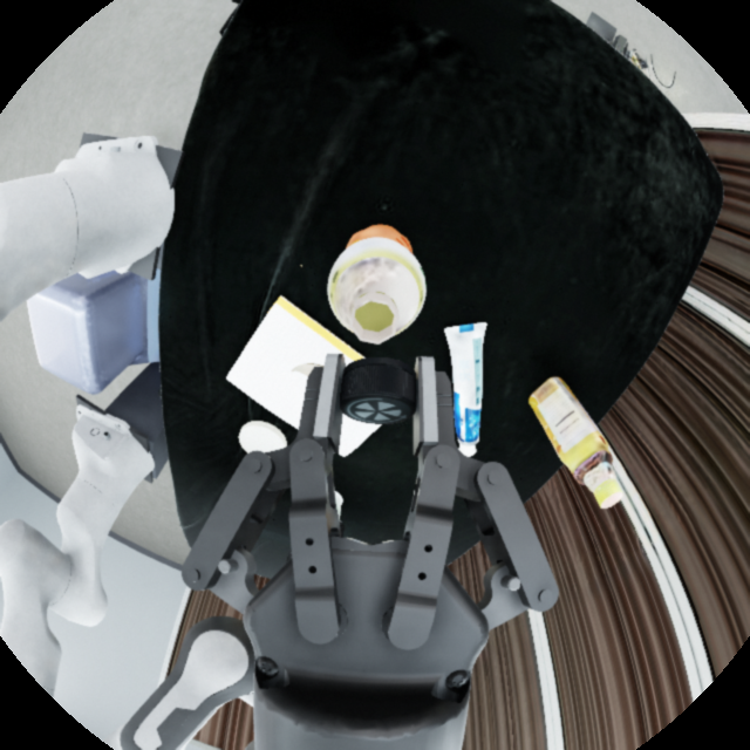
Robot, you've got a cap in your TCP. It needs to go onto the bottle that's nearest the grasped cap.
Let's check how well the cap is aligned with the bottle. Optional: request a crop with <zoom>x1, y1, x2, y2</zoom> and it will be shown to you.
<zoom>270, 260, 480, 470</zoom>
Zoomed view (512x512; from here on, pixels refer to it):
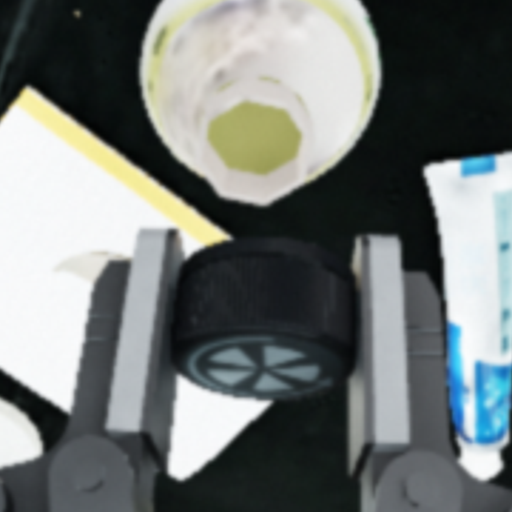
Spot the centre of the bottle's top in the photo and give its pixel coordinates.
(254, 151)
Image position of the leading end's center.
(266, 284)
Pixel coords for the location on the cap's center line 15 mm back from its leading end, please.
(263, 363)
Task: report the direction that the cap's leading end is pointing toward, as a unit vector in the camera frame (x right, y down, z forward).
[0.05, -0.87, 0.49]
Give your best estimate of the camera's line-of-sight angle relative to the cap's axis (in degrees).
61 deg
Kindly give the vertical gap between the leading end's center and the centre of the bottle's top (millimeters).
36.4 mm
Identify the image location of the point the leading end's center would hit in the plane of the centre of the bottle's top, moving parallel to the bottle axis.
(269, 193)
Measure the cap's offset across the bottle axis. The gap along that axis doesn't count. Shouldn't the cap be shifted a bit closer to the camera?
Yes
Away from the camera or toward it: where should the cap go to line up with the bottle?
Toward it
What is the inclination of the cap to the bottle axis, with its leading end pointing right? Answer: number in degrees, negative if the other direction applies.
0
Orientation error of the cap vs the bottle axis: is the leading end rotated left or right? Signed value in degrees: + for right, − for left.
0
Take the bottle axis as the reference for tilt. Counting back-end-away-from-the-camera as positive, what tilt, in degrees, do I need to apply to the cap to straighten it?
-28 degrees
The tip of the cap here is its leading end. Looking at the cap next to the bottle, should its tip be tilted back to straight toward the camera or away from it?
Its tip should be tilted back away from the camera.
